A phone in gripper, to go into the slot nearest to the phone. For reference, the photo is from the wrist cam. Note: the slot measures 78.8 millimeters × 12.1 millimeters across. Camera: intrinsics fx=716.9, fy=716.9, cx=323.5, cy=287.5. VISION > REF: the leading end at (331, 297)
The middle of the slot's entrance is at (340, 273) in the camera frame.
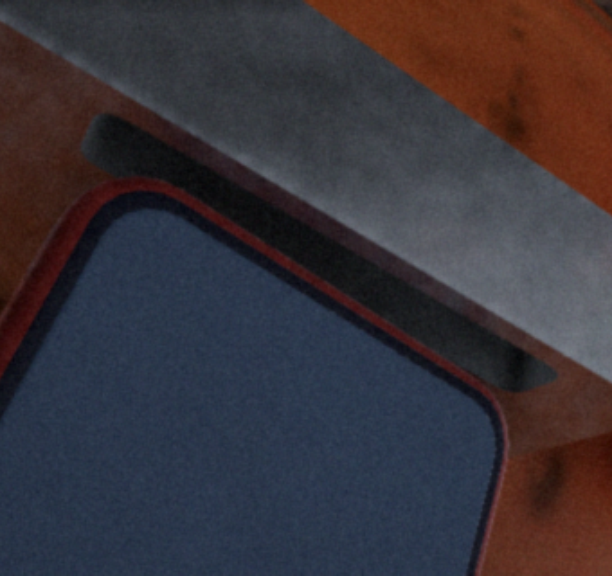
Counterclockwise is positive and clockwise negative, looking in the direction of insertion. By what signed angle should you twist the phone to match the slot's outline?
+7°

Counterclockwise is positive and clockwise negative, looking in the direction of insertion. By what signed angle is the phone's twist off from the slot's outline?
-7°

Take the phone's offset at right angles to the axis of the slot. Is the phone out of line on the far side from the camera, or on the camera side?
On the far side from the camera, 5.3 mm.

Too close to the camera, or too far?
Too far.

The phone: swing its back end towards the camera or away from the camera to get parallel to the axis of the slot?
towards

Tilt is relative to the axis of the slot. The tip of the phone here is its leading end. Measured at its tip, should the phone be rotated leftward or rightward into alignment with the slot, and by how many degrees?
Leftward, 4°

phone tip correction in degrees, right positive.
-4

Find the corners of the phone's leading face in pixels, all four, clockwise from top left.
(126, 186), (152, 162), (503, 390), (459, 393)

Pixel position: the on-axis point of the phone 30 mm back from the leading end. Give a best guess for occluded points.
(258, 489)

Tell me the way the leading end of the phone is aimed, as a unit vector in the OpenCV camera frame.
[0.33, -0.85, 0.40]

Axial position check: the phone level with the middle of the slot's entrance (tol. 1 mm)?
yes

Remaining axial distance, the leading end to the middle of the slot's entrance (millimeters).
0.9 mm

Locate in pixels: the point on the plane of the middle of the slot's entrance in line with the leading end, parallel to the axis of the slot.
(332, 292)

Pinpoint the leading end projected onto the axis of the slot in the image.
(338, 279)
